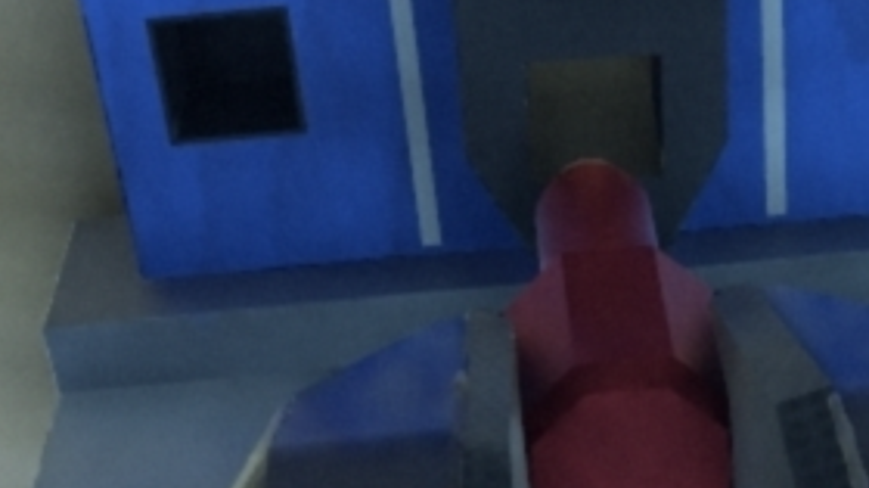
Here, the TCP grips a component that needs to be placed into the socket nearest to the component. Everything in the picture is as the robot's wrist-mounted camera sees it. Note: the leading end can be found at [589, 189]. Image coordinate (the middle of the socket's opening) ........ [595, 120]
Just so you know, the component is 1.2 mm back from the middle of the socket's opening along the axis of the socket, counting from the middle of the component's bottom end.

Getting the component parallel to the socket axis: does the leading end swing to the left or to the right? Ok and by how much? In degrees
1° right
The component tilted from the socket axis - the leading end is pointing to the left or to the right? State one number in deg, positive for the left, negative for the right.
1
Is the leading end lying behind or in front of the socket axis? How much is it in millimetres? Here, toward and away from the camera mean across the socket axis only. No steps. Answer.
3.7 mm behind
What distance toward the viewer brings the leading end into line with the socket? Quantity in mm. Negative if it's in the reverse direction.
3.7
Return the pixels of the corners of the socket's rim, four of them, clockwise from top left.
[523, 62], [661, 53], [664, 175], [531, 184]
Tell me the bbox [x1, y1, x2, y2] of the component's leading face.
[543, 148, 634, 229]
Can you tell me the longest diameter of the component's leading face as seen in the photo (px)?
91
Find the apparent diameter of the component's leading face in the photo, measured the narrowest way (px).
80
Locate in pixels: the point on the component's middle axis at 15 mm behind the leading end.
[610, 331]
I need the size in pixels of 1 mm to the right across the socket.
17.8
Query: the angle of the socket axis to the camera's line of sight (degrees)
28
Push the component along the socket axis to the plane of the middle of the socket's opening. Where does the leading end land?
[588, 179]
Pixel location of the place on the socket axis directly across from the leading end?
[596, 130]
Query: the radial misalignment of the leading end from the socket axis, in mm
3.8
